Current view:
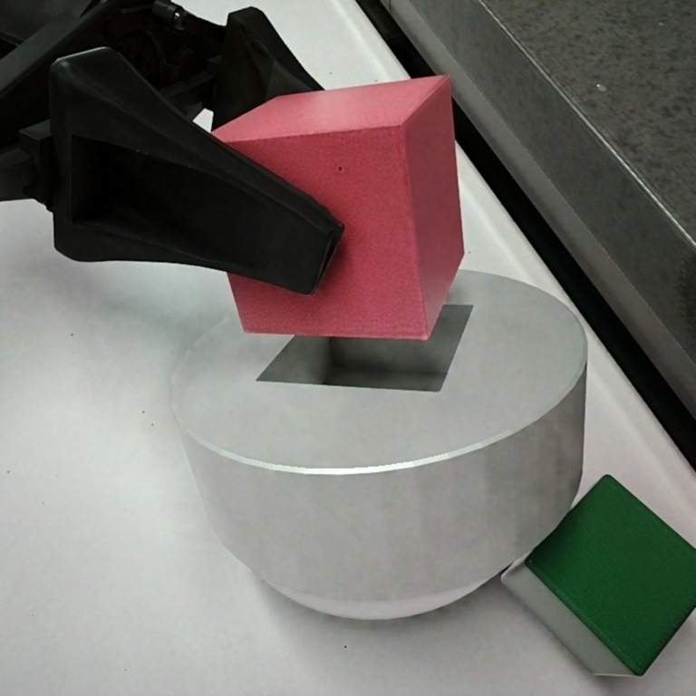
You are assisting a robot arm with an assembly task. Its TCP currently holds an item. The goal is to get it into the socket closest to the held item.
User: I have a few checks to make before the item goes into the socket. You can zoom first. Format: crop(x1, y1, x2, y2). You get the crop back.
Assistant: crop(150, 0, 580, 430)
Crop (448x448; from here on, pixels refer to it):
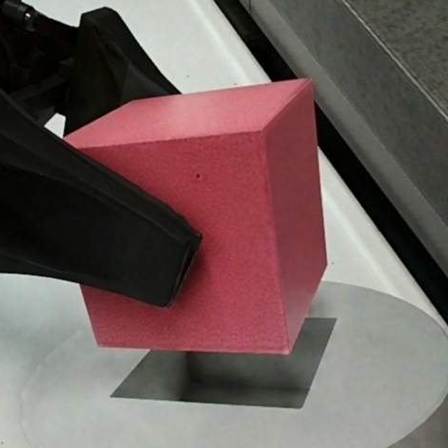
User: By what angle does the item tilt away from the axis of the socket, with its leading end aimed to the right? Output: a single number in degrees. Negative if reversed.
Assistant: 1
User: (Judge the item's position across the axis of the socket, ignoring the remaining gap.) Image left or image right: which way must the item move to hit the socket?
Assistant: Image right
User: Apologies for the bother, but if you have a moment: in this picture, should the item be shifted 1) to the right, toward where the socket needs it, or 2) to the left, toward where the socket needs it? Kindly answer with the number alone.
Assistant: 1
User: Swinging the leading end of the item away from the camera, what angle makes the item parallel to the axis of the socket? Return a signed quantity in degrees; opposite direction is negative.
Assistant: -4
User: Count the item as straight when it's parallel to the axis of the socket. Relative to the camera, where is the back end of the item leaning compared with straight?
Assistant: Toward the camera
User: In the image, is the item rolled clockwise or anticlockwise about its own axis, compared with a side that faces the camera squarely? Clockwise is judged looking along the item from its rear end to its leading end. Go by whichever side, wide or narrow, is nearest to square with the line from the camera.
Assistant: clockwise
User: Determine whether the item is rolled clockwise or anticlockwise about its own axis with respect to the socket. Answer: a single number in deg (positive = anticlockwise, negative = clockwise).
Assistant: 0
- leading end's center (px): (219,304)
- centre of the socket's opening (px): (230,355)
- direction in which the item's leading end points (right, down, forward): [0.16, 0.84, 0.51]
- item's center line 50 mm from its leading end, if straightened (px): (196,144)
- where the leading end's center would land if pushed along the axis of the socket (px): (227,355)
